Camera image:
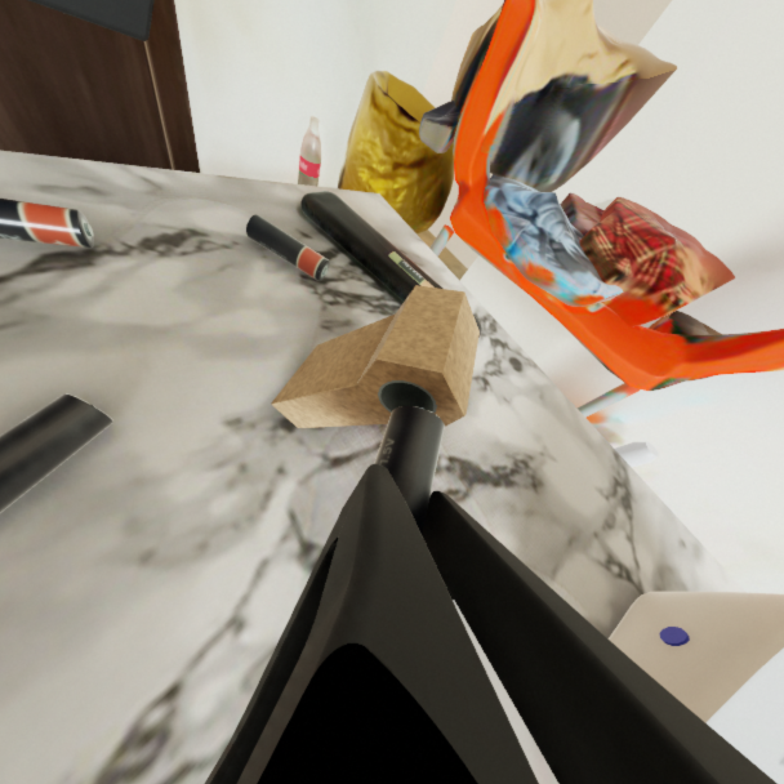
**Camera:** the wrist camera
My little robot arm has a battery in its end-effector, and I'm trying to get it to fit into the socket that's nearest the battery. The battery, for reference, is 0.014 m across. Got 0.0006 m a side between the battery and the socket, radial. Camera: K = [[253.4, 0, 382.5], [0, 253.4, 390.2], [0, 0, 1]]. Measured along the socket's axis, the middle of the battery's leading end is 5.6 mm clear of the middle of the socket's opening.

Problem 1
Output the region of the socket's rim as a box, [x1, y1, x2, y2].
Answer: [380, 382, 433, 418]
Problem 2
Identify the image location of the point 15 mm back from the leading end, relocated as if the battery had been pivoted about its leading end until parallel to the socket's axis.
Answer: (401, 472)
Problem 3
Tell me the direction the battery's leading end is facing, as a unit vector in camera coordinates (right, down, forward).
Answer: [0.31, -0.81, 0.50]
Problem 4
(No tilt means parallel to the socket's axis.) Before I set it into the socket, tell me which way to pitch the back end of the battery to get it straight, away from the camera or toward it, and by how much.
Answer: Toward the camera by 7.7°
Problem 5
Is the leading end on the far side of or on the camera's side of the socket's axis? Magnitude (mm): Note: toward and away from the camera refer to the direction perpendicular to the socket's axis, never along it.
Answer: camera's side, 2 mm
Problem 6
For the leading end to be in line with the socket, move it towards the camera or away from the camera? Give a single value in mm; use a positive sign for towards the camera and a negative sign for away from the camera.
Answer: -2
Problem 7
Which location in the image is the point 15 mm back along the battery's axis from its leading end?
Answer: (402, 475)
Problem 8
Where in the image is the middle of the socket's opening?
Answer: (406, 401)
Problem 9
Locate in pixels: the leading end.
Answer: (417, 419)
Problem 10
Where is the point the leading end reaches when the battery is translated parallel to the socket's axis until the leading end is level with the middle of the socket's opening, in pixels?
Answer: (422, 403)
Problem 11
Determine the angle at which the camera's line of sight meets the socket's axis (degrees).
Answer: 52.7°
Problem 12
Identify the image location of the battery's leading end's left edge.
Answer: (391, 411)
